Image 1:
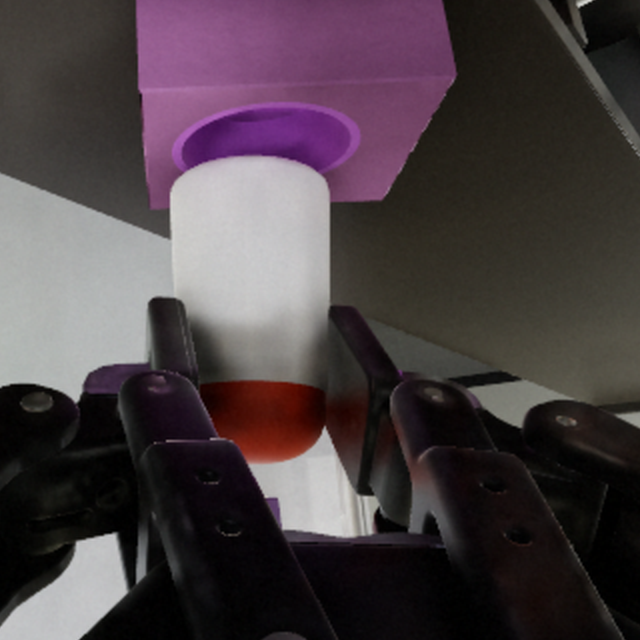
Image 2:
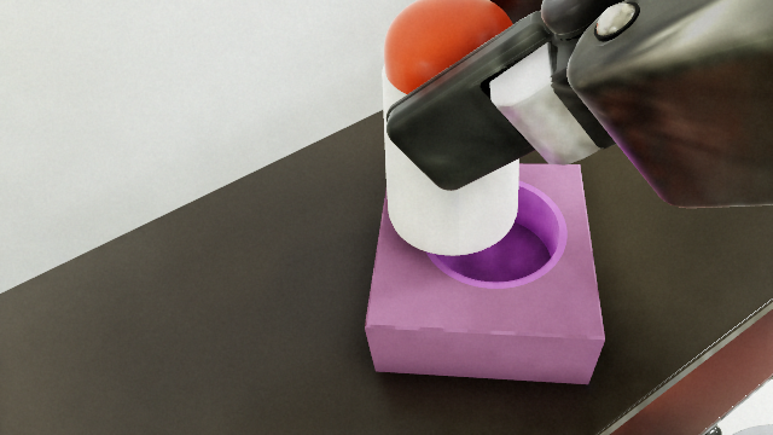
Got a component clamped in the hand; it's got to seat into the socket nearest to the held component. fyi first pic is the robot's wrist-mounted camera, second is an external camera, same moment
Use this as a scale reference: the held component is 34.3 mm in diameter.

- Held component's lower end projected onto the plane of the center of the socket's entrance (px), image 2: (452, 219)
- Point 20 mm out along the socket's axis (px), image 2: (495, 175)
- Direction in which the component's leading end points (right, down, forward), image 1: [0.03, -0.93, 0.37]
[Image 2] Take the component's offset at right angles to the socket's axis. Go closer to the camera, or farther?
Closer.
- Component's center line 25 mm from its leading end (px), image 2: (451, 138)
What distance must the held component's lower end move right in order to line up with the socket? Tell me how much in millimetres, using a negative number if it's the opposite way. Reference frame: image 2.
+11
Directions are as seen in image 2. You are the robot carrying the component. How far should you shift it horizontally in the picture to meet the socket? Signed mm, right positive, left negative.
+11 mm
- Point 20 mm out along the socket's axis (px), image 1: (273, 238)
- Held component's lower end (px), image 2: (452, 210)
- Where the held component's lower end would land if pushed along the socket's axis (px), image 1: (247, 172)
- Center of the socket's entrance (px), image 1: (265, 149)
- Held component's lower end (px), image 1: (248, 186)
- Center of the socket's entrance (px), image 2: (492, 228)
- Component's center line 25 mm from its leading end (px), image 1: (250, 295)
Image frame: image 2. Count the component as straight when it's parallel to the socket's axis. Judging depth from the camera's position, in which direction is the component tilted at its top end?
Away from the camera's position
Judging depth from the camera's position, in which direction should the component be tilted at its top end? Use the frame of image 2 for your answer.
Toward the camera's position
